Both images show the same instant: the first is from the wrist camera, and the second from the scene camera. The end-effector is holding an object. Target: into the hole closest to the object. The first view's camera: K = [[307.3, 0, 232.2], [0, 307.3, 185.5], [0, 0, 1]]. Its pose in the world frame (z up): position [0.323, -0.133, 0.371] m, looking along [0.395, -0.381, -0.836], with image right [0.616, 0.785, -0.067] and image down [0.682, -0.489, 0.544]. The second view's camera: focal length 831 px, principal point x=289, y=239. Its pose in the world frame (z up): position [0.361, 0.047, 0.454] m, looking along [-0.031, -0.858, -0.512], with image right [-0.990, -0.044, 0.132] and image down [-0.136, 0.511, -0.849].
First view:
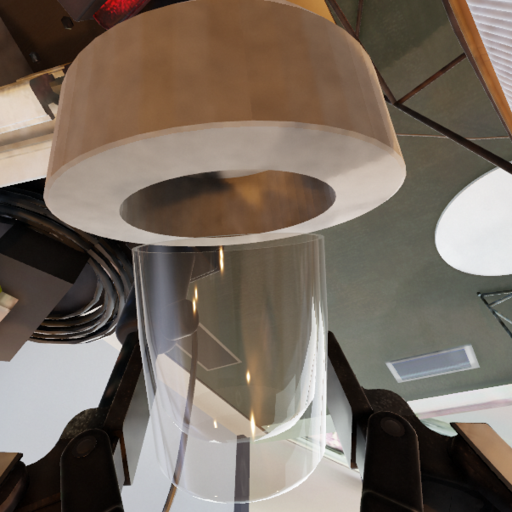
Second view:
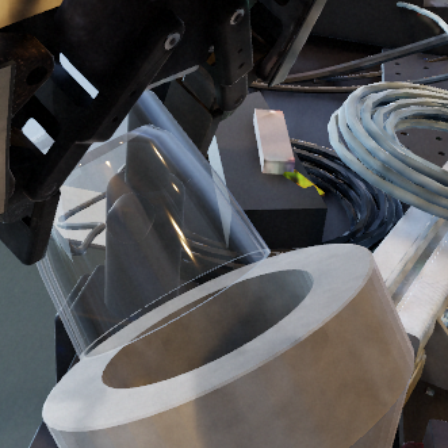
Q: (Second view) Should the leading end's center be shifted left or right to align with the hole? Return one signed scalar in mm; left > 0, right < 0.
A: -6.5

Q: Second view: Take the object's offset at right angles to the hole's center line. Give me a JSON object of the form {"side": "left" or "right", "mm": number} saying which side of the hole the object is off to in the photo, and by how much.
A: {"side": "left", "mm": 6.5}

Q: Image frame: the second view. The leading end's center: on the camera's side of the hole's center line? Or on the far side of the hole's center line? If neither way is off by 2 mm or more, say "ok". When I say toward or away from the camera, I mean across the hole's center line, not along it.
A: far side

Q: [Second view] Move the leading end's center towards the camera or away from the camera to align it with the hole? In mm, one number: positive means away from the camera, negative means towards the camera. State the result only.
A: -11.8

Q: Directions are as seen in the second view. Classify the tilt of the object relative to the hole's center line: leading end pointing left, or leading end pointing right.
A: right

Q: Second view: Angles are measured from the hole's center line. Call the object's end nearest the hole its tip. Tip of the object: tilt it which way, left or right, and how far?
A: 3° to the left

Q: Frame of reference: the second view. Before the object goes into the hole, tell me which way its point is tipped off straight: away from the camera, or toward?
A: Toward

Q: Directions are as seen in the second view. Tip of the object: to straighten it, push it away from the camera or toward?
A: Away

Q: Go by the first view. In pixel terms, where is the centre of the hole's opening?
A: x=229, y=213

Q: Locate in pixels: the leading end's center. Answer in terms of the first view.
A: x=228, y=245

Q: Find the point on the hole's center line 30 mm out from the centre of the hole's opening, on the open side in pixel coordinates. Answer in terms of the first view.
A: x=235, y=295

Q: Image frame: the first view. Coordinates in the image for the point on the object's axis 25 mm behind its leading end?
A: x=232, y=309

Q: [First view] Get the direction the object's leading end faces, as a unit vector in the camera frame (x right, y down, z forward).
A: [-0.07, -0.96, 0.26]

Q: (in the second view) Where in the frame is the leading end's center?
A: x=176, y=302

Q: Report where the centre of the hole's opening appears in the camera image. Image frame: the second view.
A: x=207, y=324

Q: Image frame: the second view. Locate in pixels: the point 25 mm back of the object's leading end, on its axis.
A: x=141, y=241

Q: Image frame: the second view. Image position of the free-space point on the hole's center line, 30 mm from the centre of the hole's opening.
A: x=170, y=247

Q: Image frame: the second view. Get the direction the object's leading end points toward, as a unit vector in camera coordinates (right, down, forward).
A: [0.48, 0.87, 0.12]

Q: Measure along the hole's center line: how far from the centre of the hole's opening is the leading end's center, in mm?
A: 9.5 mm

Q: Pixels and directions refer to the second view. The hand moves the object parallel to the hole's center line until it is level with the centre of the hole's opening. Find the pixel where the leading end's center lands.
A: x=187, y=324

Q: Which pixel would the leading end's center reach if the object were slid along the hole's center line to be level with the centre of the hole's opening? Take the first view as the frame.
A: x=227, y=223
